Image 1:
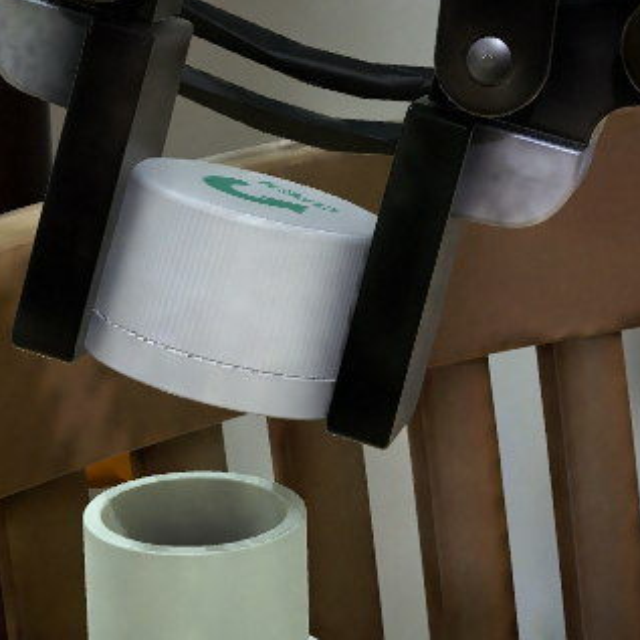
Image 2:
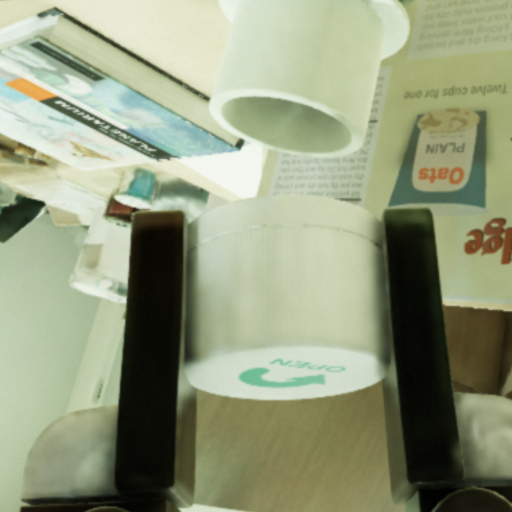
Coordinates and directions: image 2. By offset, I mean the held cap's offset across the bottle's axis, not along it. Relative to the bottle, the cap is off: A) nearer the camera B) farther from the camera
B

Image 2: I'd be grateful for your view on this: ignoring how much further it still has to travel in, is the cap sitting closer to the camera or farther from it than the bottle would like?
farther

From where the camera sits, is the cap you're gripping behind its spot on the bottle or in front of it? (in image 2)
Behind

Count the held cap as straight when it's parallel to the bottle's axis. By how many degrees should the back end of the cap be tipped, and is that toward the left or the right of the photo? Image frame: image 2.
13°, toward the left.

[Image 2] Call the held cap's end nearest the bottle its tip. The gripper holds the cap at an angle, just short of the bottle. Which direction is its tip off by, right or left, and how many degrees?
Left, 13 degrees

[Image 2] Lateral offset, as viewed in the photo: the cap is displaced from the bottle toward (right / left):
Right

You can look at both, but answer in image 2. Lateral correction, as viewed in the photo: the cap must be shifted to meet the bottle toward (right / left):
Left

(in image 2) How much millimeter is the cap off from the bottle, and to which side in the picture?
3.8 mm to the right

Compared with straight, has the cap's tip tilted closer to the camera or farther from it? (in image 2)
Farther from the camera.

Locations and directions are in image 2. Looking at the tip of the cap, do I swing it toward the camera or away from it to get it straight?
Toward
